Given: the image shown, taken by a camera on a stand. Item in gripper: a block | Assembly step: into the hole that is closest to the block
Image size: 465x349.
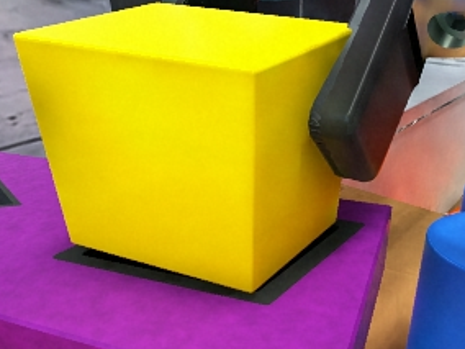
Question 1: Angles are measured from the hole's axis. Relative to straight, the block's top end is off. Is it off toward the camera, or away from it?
toward
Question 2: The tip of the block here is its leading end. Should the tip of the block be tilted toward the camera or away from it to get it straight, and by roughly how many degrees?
Toward the camera, 7°
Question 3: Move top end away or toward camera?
away
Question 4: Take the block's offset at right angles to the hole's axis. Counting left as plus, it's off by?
1.3 mm
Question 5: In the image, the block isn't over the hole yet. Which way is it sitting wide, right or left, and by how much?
Left, 1.3 mm
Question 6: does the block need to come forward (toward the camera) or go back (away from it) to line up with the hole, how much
back, 3.5 mm
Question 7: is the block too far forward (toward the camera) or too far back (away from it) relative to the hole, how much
too far forward, 3.5 mm
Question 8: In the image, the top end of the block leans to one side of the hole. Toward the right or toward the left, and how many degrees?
Toward the right, 2°
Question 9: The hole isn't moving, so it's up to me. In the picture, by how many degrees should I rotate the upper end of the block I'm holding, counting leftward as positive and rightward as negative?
2°
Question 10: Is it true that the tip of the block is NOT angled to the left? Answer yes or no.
no
